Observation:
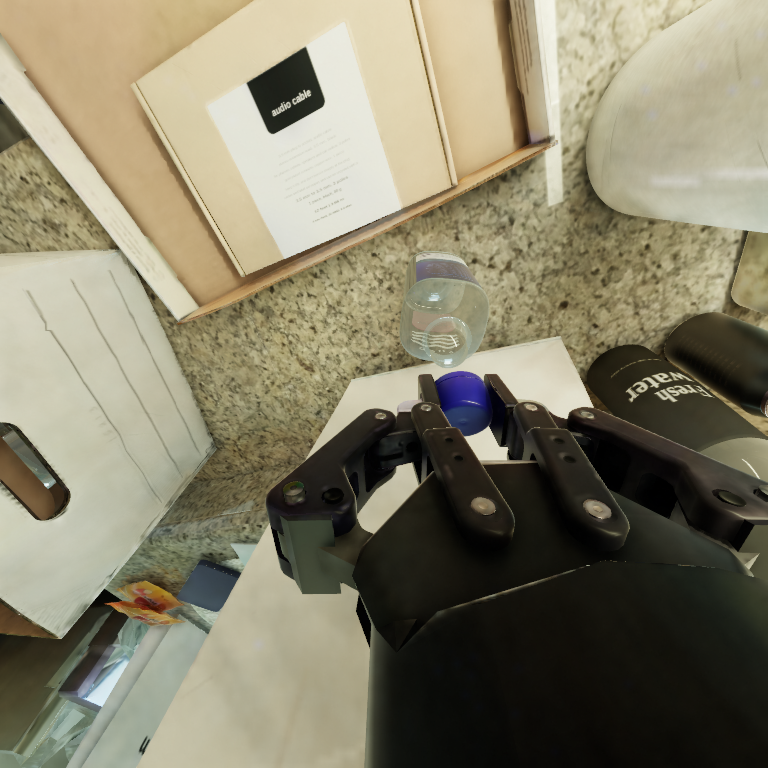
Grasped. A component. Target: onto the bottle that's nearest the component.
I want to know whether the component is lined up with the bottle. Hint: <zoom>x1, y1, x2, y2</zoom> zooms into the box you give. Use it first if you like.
<zoom>390, 300, 530, 440</zoom>
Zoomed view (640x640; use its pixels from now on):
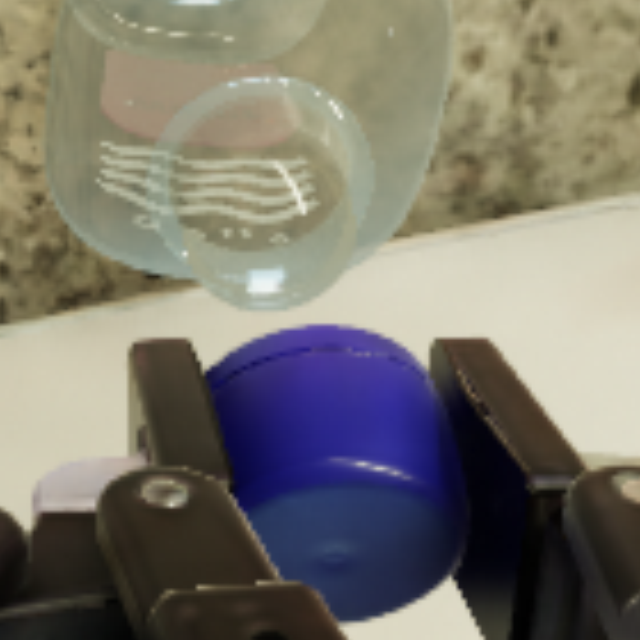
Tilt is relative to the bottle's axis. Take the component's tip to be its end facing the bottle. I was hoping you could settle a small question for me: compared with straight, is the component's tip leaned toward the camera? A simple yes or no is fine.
Yes
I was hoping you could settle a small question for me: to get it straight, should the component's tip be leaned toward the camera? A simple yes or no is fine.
No
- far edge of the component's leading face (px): (323, 483)
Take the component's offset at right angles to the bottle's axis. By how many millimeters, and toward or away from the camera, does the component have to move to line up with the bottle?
3.7 mm toward the camera.
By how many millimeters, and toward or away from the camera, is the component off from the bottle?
3.7 mm away from the camera.
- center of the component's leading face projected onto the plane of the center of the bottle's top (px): (275, 262)
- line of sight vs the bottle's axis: 27°
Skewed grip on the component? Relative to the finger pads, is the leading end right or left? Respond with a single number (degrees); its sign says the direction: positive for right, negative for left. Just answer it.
0
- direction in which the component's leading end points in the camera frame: [0.02, -0.72, 0.69]
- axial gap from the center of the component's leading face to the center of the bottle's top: 37.1 mm
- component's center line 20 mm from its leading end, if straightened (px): (328, 511)
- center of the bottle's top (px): (270, 239)
